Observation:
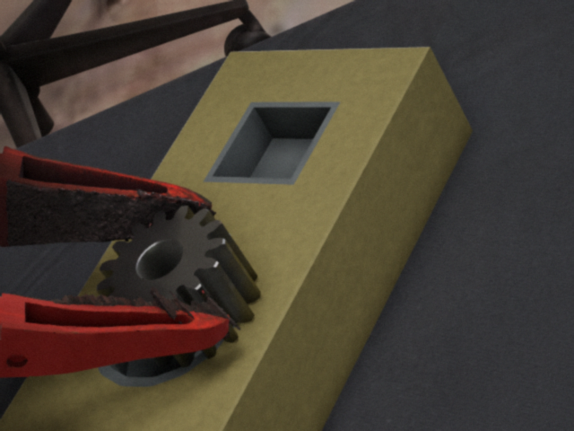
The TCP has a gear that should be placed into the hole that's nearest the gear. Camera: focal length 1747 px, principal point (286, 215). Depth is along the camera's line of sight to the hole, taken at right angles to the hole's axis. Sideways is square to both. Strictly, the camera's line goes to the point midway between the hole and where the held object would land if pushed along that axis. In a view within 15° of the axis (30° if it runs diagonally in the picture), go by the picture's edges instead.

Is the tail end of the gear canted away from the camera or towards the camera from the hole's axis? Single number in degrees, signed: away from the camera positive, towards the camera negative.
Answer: -1
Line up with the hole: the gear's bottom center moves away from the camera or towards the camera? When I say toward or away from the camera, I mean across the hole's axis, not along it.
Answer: Away
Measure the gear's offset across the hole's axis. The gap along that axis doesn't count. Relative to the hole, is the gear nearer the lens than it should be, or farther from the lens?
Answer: Nearer
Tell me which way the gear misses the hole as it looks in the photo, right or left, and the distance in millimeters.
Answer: Right, 8.5 millimeters
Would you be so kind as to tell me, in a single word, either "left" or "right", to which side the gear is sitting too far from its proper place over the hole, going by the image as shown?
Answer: right
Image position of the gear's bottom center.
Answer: (198, 312)
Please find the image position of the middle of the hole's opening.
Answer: (167, 319)
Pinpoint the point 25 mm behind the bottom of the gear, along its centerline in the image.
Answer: (159, 259)
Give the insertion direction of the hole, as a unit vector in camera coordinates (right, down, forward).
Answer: [0.42, 0.67, 0.61]
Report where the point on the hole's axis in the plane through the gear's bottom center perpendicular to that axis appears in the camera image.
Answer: (166, 317)
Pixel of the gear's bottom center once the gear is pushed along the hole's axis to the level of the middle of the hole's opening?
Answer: (199, 314)
